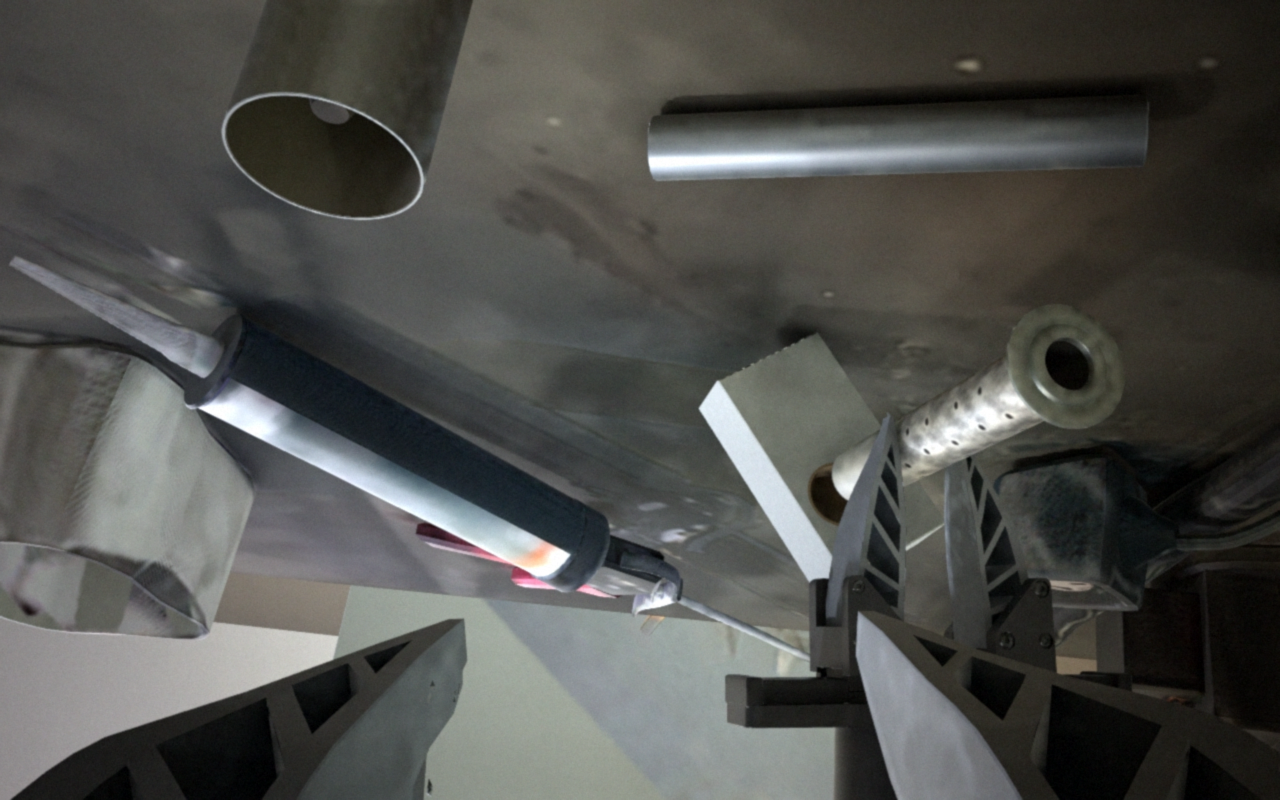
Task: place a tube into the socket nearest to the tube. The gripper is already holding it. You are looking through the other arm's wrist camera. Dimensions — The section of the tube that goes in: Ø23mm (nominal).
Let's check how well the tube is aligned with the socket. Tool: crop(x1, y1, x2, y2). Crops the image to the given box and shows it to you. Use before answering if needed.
crop(760, 340, 990, 570)
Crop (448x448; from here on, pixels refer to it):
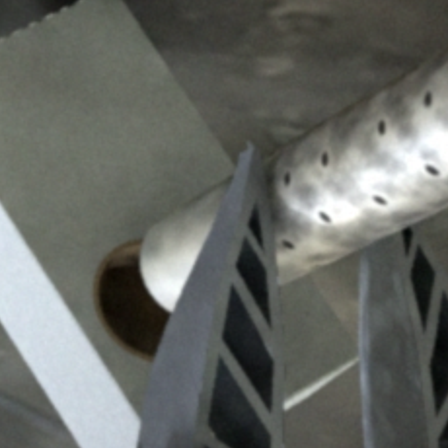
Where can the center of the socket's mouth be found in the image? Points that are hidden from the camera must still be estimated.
(155, 300)
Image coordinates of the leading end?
(192, 264)
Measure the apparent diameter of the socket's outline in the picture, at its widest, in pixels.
122 px
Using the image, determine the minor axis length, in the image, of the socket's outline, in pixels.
104 px
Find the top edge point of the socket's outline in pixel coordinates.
(151, 244)
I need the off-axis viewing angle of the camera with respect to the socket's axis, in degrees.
30 degrees
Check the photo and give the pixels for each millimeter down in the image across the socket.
4.5
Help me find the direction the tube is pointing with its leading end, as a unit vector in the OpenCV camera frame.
[-0.24, 0.27, 0.93]
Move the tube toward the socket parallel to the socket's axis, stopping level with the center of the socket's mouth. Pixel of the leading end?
(154, 299)
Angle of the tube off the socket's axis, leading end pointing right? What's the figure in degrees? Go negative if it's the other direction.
-1
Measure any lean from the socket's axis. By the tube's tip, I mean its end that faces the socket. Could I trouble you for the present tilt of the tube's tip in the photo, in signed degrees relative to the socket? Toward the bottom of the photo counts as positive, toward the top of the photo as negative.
-8°
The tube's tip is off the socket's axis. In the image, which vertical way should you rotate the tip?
Down
